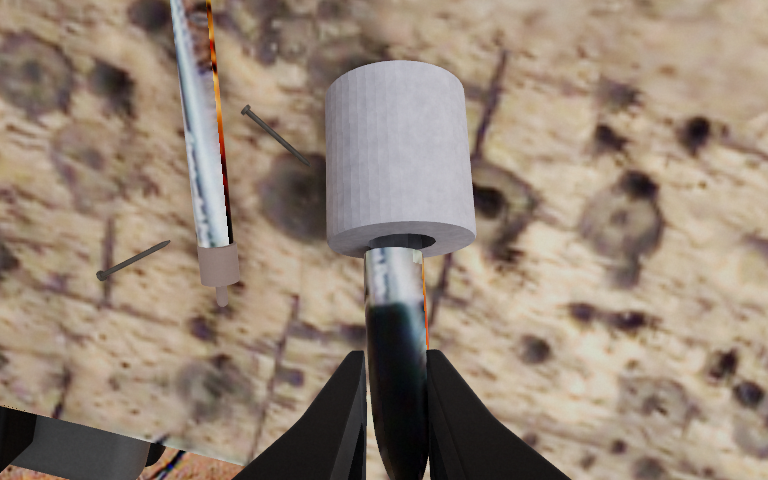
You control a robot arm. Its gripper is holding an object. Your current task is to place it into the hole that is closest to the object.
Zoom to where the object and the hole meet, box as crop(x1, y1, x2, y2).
crop(200, 160, 520, 480)
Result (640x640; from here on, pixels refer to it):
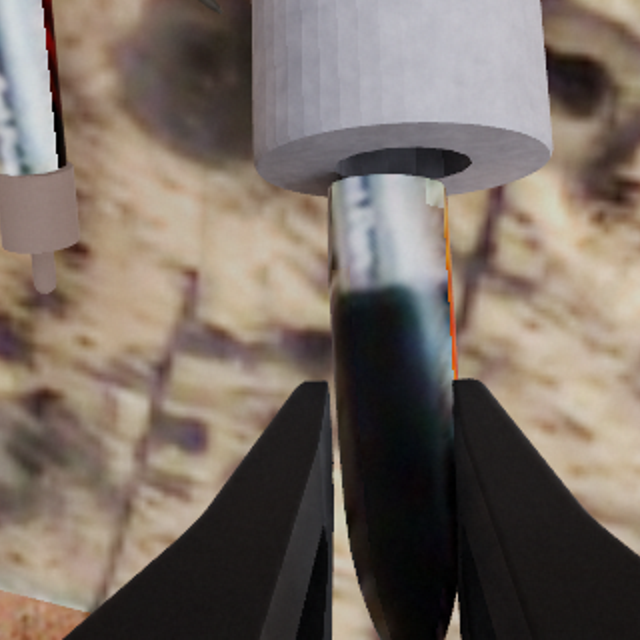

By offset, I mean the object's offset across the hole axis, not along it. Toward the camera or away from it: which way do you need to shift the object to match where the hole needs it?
Toward

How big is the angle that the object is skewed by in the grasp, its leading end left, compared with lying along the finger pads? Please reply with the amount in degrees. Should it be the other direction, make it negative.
+1

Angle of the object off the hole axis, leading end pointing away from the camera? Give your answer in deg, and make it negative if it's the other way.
-1
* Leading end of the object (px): (386, 186)
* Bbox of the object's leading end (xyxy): [327, 171, 445, 199]
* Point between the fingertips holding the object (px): (391, 426)
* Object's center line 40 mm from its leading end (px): (401, 561)
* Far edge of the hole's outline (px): (403, 182)
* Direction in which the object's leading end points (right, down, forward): [-0.03, -0.97, 0.25]
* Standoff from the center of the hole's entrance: 0.001 m
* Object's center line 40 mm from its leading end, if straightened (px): (403, 561)
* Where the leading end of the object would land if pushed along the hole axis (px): (386, 177)
